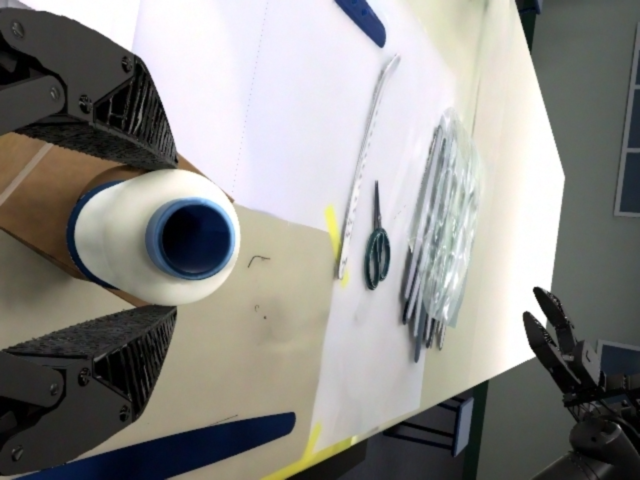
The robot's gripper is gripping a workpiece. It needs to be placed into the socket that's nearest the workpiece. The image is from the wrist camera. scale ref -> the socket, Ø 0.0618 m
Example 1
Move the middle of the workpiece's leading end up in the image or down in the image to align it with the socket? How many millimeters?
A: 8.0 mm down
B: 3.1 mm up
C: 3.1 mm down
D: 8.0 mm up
B
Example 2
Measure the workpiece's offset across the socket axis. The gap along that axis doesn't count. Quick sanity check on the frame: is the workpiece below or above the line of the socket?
Below
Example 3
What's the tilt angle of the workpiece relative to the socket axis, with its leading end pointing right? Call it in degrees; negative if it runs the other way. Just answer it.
-3
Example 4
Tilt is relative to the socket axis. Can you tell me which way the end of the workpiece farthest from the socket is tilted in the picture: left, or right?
Right
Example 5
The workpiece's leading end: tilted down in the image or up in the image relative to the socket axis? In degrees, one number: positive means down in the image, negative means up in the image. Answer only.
13
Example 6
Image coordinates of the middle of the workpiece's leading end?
(126, 235)
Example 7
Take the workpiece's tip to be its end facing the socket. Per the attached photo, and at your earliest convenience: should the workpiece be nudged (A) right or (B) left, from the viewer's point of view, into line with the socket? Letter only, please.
A
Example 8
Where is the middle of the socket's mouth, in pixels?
(133, 218)
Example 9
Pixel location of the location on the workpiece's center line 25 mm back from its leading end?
(137, 235)
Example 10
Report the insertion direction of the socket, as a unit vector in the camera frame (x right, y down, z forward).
[-0.51, -0.25, 0.83]
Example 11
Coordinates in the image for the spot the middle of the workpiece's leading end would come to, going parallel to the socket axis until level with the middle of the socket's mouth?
(119, 225)
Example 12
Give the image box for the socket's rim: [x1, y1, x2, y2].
[74, 164, 186, 269]
